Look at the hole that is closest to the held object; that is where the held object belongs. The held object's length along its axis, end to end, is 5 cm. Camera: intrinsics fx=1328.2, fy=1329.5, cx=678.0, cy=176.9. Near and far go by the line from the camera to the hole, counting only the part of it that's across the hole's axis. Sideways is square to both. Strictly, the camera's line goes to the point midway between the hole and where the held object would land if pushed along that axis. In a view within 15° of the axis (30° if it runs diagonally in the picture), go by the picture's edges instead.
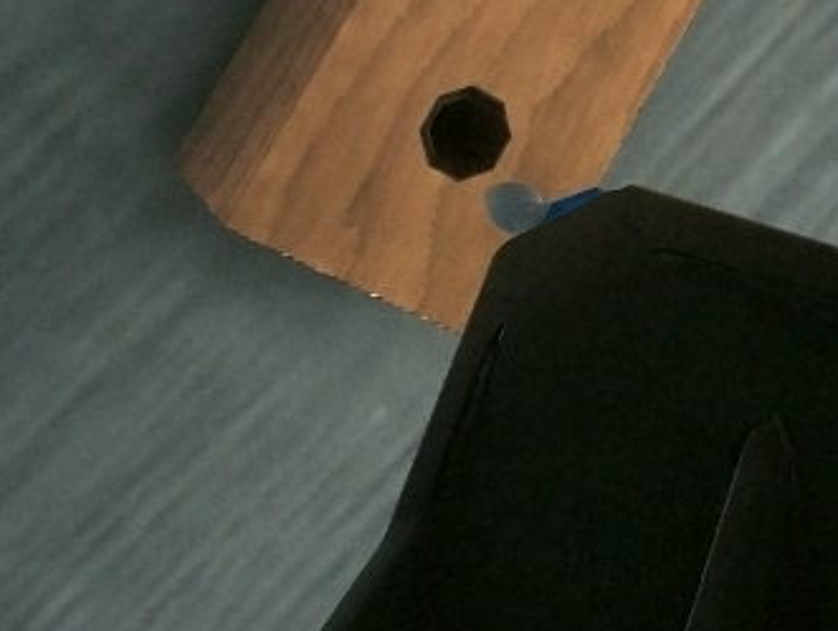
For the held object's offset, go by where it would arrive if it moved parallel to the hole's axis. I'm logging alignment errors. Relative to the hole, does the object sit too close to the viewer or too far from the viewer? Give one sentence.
It sits too close to the viewer.
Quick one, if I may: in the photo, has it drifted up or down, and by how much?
Down, 4 mm
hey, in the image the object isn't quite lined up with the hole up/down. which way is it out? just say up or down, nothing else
down
